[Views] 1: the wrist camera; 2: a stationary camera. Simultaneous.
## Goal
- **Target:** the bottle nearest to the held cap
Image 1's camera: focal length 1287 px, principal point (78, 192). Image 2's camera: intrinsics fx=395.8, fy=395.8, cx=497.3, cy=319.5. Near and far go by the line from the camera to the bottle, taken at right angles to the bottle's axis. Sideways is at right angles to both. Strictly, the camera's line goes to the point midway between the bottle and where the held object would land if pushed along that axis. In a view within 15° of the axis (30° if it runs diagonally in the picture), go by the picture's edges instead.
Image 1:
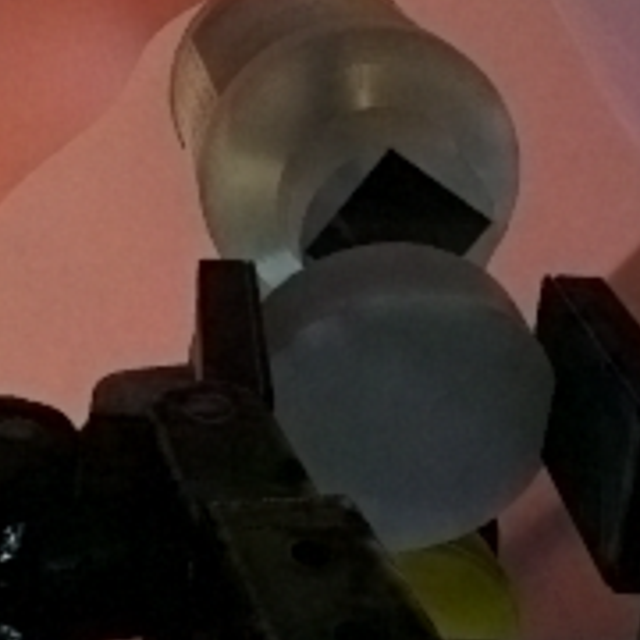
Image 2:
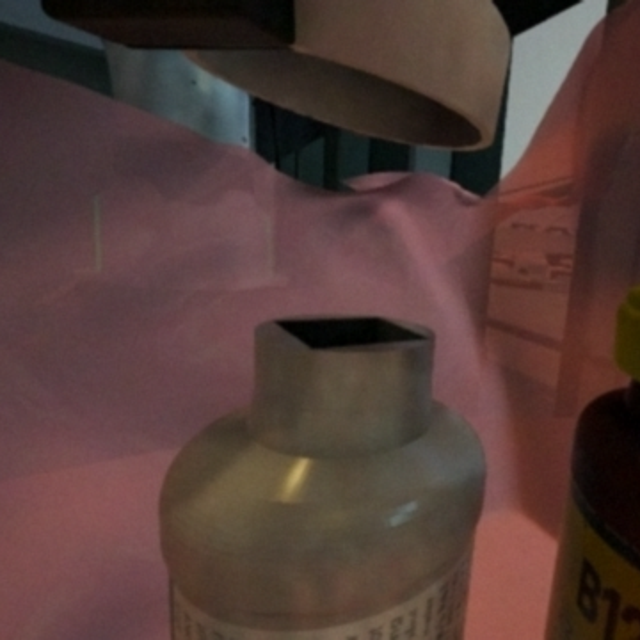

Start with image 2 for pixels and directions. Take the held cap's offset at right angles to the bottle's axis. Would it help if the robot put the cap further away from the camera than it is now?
Yes

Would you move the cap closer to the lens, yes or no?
No

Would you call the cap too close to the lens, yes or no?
Yes

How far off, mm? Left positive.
0.9 mm

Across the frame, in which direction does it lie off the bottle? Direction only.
left

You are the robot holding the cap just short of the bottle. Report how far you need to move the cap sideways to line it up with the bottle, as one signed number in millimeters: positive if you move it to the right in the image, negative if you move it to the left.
+0.9 mm

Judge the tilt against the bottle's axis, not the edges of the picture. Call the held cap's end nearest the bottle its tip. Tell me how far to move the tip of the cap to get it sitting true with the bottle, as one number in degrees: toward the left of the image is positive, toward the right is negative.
-4°

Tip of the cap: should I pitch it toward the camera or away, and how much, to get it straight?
Toward, 4°

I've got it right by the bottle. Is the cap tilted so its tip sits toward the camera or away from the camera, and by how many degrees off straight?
Tip away from the camera, 4°
